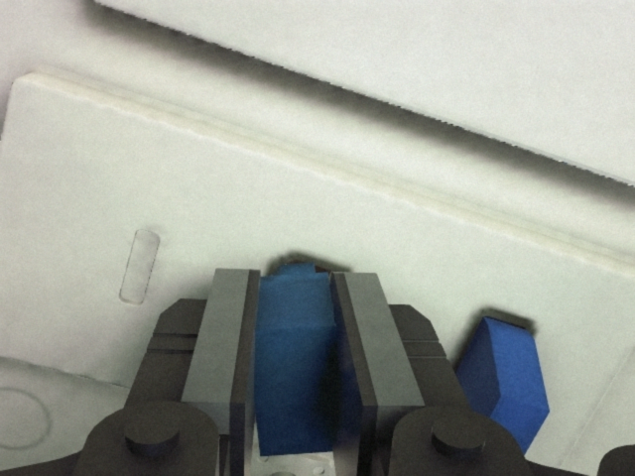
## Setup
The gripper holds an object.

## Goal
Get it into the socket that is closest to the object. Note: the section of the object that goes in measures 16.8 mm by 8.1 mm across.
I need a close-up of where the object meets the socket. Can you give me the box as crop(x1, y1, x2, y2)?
crop(120, 196, 400, 476)
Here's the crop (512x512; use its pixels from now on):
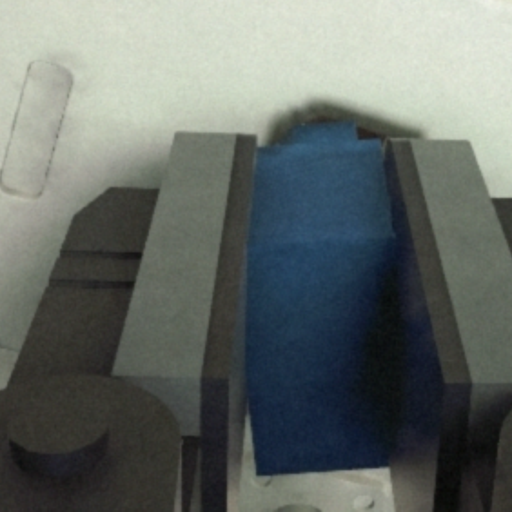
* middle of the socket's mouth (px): [321, 215]
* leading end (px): [319, 202]
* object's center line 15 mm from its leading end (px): [321, 284]
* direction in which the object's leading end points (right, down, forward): [-0.05, -0.37, 0.93]
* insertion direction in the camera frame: [-0.04, -0.38, 0.92]
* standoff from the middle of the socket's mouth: 0.7 mm
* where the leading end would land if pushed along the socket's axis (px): [318, 198]
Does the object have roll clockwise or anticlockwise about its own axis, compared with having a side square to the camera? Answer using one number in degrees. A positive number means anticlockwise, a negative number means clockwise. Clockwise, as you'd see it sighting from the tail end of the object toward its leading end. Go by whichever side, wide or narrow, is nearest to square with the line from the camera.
2
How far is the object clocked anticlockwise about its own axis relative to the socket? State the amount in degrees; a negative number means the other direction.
22
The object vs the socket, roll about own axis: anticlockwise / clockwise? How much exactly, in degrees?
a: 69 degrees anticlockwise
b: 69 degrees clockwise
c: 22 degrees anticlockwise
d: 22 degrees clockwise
c
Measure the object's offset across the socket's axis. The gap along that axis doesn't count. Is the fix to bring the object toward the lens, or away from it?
Away from the lens, 1.8 mm.
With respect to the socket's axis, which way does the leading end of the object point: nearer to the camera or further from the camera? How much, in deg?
1 degree further
